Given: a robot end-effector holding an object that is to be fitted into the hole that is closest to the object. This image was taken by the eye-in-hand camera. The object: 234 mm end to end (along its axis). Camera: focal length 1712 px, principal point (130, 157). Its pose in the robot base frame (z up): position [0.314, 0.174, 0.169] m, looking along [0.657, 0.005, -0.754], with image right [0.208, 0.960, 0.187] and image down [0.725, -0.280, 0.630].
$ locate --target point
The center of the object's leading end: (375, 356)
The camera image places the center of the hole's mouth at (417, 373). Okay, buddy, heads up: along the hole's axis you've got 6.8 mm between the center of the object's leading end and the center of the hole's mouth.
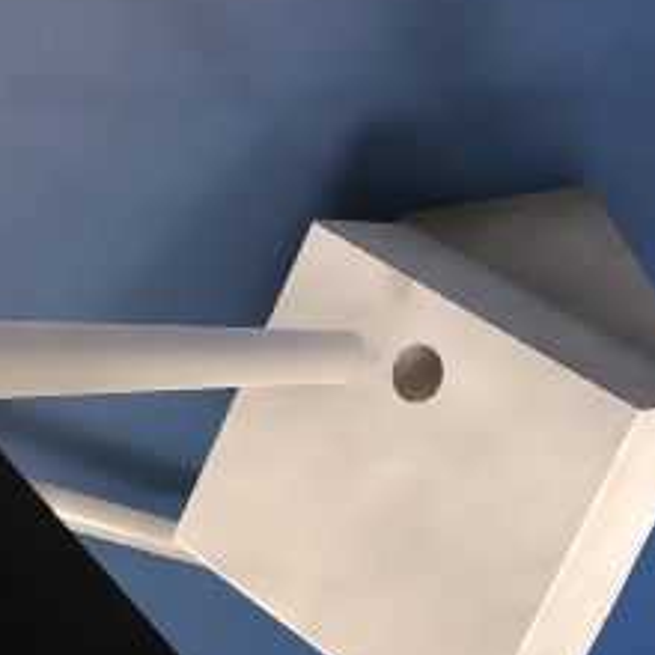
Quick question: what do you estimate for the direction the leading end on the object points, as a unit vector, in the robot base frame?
[0.74, 0.45, -0.49]

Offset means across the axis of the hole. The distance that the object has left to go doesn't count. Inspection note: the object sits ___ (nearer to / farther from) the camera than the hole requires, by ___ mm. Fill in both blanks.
Farther from, 1.8 mm

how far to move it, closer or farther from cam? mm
closer, 1.8 mm

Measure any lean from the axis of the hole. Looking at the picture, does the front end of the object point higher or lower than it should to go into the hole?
lower

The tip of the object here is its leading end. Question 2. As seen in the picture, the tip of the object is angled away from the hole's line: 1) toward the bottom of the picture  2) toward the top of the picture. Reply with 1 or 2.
1

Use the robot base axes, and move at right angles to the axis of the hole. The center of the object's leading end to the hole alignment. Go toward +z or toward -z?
+z

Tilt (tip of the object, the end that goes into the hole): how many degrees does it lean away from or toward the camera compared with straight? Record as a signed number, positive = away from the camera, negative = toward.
6°

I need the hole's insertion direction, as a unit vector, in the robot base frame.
[0.69, 0.55, -0.46]

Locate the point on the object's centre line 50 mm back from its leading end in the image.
(175, 355)

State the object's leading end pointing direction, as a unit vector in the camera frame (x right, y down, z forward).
[0.50, 0.10, 0.86]

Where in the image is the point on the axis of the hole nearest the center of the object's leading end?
(391, 376)

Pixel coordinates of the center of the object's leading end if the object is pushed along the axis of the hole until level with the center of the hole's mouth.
(401, 354)

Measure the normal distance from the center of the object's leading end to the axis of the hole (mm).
3.1 mm
